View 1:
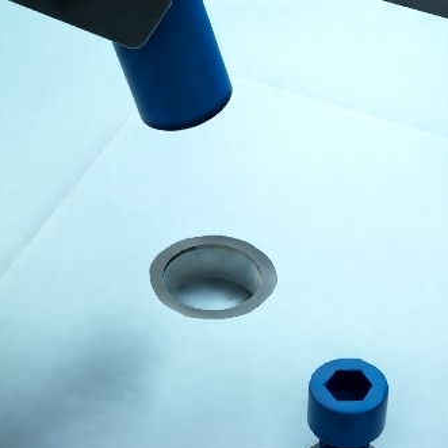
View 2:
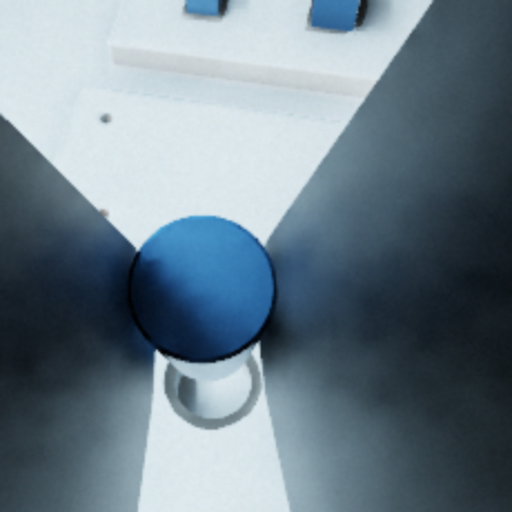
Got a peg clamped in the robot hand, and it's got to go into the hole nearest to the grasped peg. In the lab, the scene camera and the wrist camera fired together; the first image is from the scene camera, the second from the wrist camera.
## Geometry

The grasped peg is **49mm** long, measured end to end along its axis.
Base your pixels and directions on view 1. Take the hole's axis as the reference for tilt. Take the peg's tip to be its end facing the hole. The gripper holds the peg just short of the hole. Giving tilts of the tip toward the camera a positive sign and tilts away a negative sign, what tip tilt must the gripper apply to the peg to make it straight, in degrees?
-2°
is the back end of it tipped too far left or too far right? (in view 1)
left
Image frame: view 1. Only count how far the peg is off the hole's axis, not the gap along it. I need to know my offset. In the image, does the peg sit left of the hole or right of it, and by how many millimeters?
Left of it, 4.6 mm
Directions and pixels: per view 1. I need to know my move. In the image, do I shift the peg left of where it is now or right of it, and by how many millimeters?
Right of it, 4.6 mm
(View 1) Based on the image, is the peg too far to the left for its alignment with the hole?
Yes
